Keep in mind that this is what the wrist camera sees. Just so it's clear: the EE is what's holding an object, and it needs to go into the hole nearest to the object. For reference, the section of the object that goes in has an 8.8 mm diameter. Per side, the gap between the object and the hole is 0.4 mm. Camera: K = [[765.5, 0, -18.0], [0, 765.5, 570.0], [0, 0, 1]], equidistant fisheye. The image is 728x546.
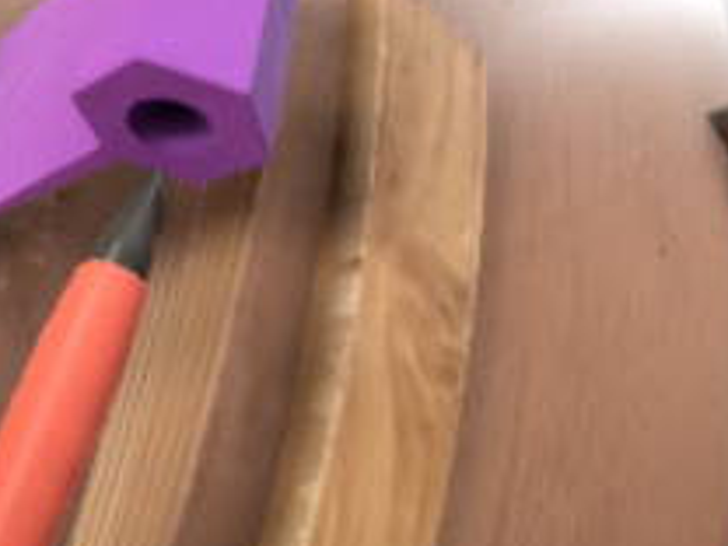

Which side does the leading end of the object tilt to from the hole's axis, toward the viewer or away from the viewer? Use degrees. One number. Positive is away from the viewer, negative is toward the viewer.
-4
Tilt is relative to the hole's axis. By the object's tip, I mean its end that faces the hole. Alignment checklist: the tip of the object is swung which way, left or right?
right
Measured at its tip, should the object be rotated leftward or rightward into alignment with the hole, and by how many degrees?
Leftward, 6°
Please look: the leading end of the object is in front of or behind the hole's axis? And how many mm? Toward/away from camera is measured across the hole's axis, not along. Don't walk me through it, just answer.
0.4 mm behind
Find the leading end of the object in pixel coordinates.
(161, 167)
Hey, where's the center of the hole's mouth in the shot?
(170, 127)
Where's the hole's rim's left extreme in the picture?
(125, 115)
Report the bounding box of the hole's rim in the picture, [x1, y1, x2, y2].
[126, 98, 215, 153]
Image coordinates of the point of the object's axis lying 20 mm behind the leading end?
(91, 333)
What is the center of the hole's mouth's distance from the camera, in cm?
8.6 cm
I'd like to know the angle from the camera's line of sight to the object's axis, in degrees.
61
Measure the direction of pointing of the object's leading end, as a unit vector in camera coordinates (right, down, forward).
[0.39, -0.92, -0.08]
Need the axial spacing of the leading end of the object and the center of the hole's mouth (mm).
5.3
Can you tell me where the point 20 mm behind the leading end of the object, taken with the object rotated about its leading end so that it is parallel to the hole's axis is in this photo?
(114, 335)
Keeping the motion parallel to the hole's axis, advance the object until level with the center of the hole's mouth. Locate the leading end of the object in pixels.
(171, 129)
